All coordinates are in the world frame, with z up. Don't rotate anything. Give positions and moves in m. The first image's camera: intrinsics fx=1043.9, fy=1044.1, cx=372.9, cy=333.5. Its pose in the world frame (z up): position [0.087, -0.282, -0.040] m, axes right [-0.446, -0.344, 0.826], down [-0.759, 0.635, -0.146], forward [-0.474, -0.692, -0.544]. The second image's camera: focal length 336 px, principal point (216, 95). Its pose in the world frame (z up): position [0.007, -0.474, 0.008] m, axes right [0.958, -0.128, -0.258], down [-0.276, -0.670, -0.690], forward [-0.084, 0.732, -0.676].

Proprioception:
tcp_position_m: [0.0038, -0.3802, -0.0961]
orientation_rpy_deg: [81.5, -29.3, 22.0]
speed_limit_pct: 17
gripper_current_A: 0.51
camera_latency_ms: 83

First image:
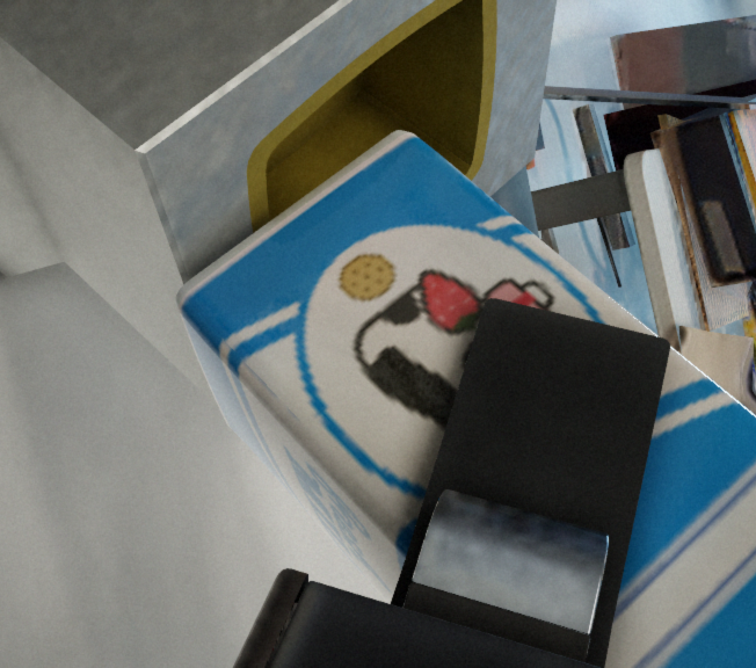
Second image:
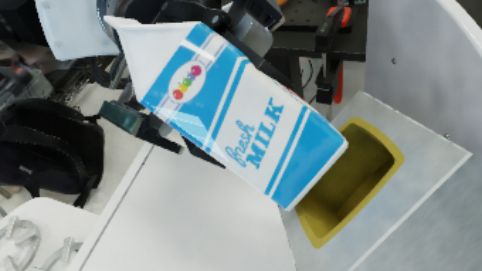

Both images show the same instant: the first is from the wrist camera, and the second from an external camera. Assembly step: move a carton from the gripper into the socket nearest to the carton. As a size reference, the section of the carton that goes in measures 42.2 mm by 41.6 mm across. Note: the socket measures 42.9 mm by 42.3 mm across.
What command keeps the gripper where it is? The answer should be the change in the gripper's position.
[0.0000, 0.0000, 0.0000]

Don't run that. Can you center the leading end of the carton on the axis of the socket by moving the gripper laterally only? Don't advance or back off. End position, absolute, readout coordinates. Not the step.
[0.0092, -0.3948, -0.0835]
